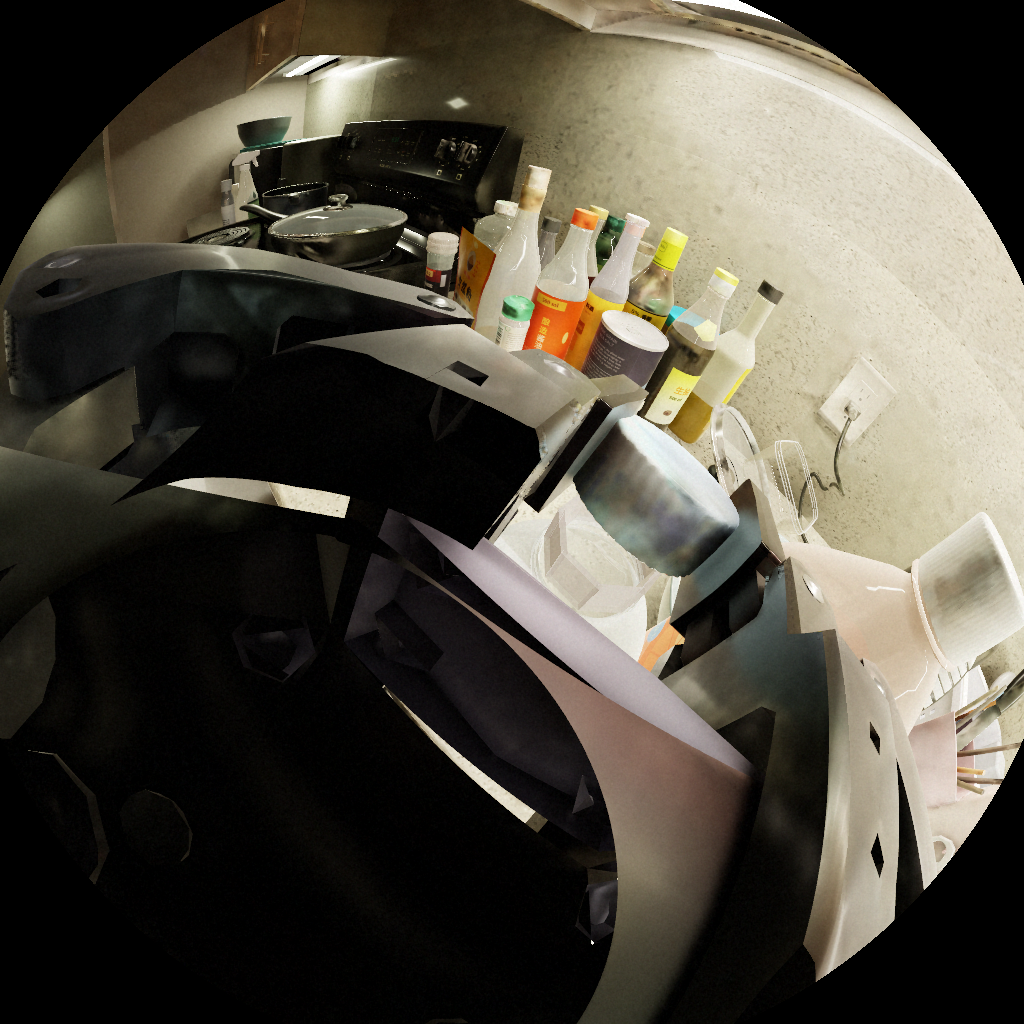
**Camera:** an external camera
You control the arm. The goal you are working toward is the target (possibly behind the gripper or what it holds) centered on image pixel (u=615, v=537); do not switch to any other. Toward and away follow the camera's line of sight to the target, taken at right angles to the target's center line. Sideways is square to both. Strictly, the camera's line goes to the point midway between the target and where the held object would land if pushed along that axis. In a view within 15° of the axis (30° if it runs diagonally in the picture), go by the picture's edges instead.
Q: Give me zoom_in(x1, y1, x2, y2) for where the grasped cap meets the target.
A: zoom_in(500, 430, 760, 690)
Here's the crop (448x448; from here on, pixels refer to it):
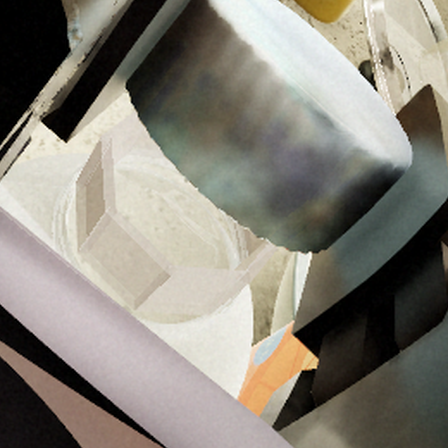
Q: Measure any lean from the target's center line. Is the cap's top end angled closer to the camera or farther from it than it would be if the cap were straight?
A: It's angled farther from the camera.
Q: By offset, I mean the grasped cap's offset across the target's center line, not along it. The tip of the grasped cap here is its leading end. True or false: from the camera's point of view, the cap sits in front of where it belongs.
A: False
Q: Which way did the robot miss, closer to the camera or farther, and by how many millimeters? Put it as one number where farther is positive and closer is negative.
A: +2 mm
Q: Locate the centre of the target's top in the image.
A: x=199, y=185
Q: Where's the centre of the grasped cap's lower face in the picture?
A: x=234, y=146
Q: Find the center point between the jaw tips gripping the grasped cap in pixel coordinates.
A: x=292, y=62
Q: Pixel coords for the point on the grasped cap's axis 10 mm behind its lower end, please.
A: x=289, y=84
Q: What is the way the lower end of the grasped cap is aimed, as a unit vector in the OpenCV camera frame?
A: [-0.49, 0.69, 0.53]
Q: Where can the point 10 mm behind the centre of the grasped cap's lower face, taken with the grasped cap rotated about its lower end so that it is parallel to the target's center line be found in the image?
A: x=276, y=93
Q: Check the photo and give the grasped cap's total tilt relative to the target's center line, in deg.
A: 23
